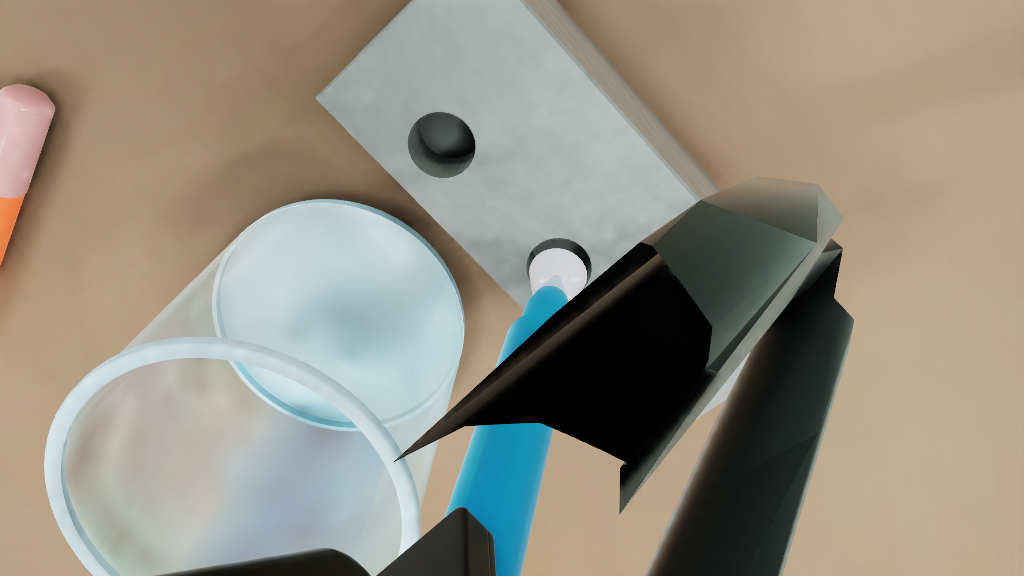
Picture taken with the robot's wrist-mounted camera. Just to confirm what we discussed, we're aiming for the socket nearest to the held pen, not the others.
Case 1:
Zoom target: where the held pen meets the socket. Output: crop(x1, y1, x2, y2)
crop(500, 210, 630, 340)
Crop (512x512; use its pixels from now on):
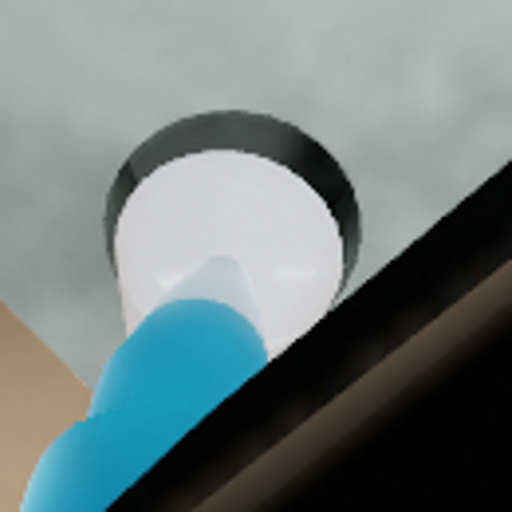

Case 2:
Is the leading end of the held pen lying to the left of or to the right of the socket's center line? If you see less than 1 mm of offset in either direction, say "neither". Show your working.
Leading end at (232, 240), socket at (232, 229)
Gap along the axis ≈ 2.2 mm
Pushed straight in, it lands at (234, 226)
Its miss has a component of 1.6 px to the right
Scale that way ≈ 15.08 px/mm
Offset = 1.6 / 15.08 = 0.1 mm
Final answer: neither

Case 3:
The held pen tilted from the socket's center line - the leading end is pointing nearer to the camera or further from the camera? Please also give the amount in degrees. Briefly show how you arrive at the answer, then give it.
Leading end at (232, 240)
20 mm back along its center line: (190, 390)
If it were straight, that would be at (215, 374)
The difference has a component of 19.9 px further from the camera
At about 14.65 px/mm, that's 19.9 / 14.65 = 1.4 mm
Its rear end leans asin(1.4 / 20) = 4° that way, so its leading end points nearer to the camera
Final answer: Nearer, 4°

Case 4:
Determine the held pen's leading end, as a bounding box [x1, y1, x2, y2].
[127, 144, 338, 333]

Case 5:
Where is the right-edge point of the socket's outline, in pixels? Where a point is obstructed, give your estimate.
(360, 245)

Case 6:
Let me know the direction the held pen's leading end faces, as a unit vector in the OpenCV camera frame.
[0.17, -0.48, 0.86]

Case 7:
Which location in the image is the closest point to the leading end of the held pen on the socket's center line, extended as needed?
(230, 243)
